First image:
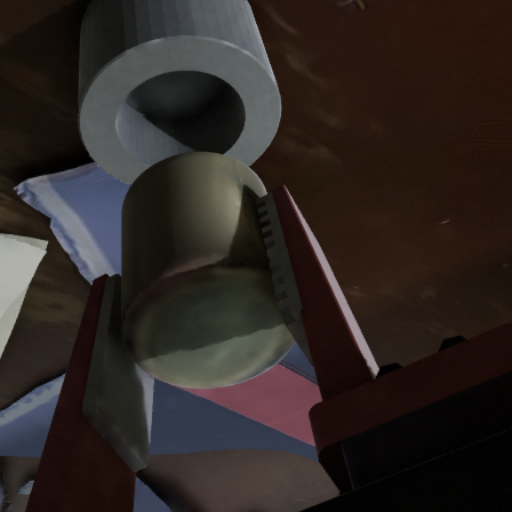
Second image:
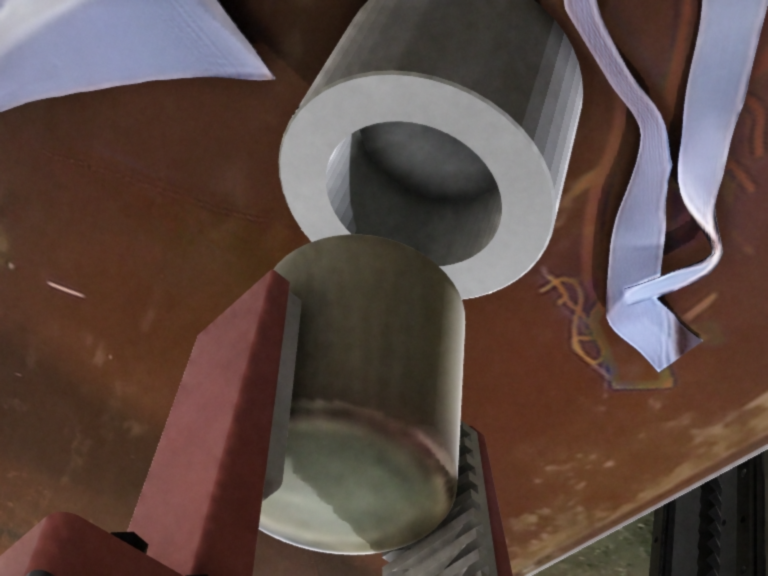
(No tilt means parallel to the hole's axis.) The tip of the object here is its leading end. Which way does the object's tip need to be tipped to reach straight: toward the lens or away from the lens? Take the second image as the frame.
Toward the lens, by 7°.
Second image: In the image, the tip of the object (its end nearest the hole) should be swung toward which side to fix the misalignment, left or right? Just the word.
right
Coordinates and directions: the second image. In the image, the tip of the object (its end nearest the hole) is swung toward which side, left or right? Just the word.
left
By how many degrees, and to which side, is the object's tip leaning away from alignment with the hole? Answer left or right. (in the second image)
9 degrees, left
